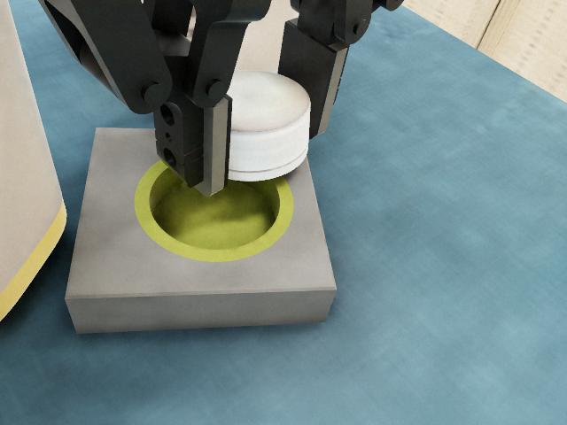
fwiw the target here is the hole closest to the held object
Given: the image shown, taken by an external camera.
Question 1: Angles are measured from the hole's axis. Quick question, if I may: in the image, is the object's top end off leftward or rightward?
It is off 5° leftward.

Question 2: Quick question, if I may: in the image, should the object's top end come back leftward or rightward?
It should come back 5° rightward.

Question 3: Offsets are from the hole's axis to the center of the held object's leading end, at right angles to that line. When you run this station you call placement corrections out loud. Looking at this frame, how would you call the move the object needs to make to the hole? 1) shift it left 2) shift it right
1

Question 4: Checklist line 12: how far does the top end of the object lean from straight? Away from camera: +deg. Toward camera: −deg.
6°

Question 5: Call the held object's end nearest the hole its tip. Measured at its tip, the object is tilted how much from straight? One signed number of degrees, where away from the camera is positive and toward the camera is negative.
-6°

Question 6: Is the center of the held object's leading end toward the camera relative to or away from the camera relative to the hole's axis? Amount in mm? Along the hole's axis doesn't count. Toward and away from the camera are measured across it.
away, 24 mm

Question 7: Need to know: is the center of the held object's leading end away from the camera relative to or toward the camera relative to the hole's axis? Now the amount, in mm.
away, 24 mm
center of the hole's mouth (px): (215, 198)
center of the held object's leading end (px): (249, 144)
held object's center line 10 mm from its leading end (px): (249, 120)
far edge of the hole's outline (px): (220, 154)
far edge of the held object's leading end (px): (251, 113)
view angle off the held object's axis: 55 degrees
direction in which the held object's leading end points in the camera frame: [-0.03, 0.74, 0.68]
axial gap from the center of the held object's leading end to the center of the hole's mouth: 3 mm
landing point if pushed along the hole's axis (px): (249, 151)
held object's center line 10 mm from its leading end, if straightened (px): (252, 122)
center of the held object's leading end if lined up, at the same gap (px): (216, 191)
